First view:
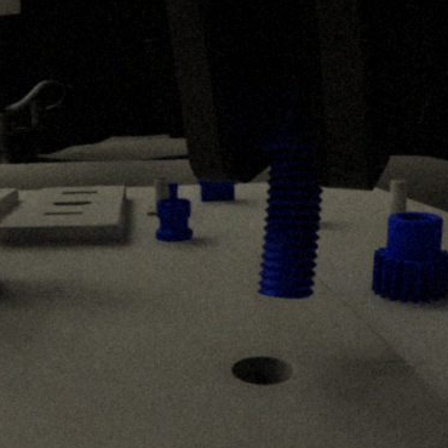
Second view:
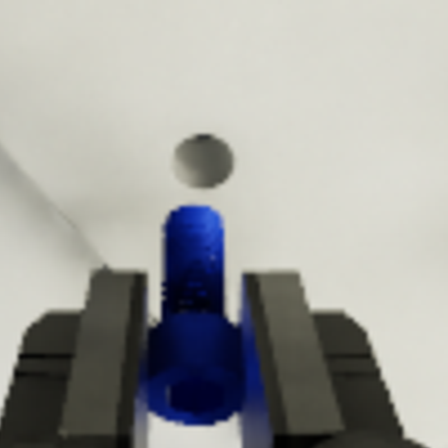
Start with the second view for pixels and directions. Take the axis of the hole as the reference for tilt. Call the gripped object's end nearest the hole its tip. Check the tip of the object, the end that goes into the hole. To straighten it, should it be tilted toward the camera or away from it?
Away from it

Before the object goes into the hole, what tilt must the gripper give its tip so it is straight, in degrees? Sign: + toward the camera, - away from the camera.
-11°

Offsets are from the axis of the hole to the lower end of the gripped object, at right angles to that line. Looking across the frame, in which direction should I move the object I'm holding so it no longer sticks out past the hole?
To the right.

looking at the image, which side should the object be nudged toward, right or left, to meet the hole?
right

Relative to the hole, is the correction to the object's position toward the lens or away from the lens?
Toward the lens

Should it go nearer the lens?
Yes

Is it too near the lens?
No
